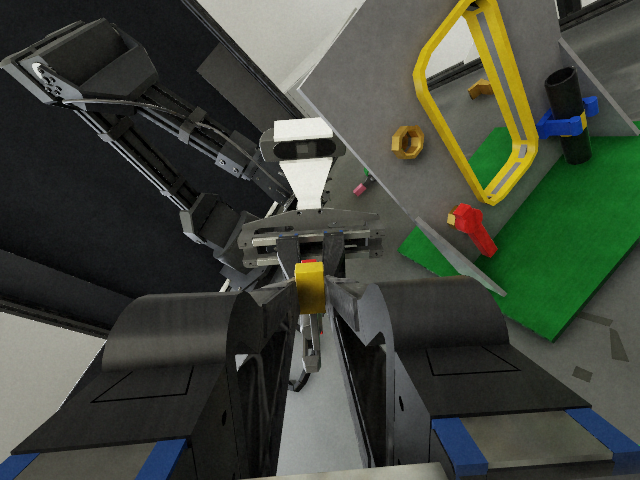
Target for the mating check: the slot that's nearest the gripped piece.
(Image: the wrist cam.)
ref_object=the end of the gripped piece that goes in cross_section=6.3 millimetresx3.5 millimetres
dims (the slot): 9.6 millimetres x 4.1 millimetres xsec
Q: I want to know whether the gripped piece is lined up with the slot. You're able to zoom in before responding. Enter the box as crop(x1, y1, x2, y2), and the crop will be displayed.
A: crop(260, 290, 360, 390)
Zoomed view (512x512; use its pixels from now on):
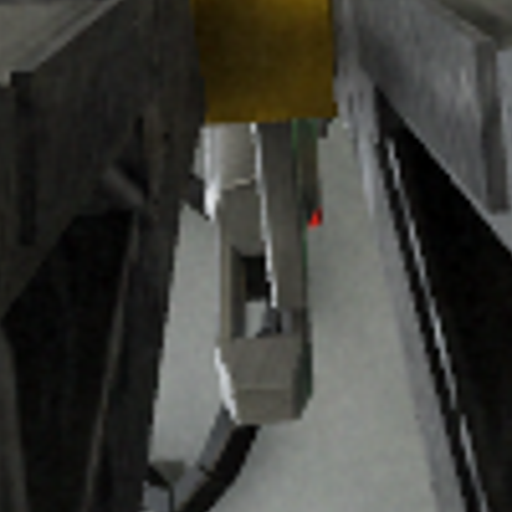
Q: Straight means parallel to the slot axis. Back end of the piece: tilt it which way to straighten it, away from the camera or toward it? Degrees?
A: Toward the camera, 3°
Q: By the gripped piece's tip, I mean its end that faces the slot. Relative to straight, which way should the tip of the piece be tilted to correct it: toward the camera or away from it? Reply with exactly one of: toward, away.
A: away
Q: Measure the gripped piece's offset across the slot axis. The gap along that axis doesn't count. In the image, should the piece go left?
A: Yes
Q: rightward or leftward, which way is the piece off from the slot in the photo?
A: rightward
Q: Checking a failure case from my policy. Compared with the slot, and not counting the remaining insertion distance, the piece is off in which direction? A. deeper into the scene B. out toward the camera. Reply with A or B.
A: B
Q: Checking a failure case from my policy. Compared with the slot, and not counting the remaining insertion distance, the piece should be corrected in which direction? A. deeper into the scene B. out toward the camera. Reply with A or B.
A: A
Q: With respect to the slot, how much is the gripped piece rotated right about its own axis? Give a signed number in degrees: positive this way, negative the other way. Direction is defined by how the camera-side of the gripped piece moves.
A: 0
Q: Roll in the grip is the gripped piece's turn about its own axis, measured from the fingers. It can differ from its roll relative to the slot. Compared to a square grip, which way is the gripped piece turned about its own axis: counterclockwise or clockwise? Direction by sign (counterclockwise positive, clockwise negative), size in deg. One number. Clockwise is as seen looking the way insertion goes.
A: -1
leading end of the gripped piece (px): (291, 296)
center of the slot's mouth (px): (260, 287)
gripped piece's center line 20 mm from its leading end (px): (276, 141)
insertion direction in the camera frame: [0.07, 0.88, 0.48]
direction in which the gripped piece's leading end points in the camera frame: [0.06, 0.90, 0.43]
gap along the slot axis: 0.6 mm
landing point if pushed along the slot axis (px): (292, 300)
